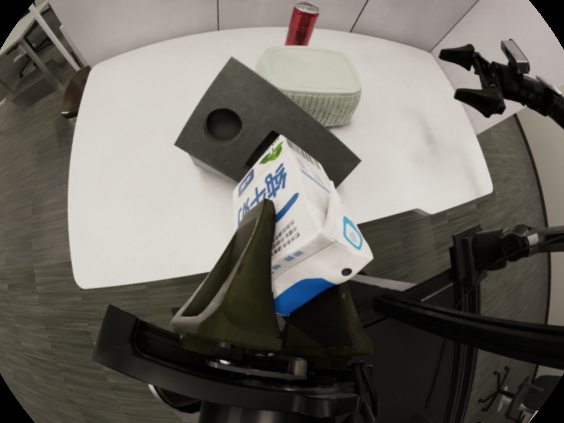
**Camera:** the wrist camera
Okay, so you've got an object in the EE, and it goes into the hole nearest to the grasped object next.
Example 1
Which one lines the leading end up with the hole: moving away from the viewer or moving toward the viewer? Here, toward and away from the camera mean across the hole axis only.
Away
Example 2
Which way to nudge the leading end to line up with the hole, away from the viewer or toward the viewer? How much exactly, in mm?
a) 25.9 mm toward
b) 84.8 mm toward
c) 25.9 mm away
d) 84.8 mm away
c
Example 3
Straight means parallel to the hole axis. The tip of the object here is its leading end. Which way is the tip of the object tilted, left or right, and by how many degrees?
Right, 2.8 degrees
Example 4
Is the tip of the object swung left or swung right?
It's swung right.
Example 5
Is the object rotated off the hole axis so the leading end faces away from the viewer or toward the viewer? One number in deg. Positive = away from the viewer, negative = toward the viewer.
-2.6
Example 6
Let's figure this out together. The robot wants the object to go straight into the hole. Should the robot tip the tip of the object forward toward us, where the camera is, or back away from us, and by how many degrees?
Back away from us, 2.6 degrees.
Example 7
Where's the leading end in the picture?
[275, 175]
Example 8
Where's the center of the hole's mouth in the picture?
[270, 158]
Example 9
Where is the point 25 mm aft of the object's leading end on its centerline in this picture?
[278, 191]
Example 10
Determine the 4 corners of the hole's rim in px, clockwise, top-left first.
[271, 128], [300, 149], [269, 186], [241, 168]
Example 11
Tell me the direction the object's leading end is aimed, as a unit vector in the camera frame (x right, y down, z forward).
[-0.12, -0.61, 0.78]
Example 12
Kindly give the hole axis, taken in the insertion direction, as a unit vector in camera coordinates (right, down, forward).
[-0.15, -0.56, 0.81]
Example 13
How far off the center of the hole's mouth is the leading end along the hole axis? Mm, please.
Unclear from this far: roughly 85 to 115 mm. A closer look would help.
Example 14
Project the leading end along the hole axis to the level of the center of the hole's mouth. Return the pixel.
[265, 140]
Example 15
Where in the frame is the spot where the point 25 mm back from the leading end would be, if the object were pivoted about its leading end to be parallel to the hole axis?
[280, 189]
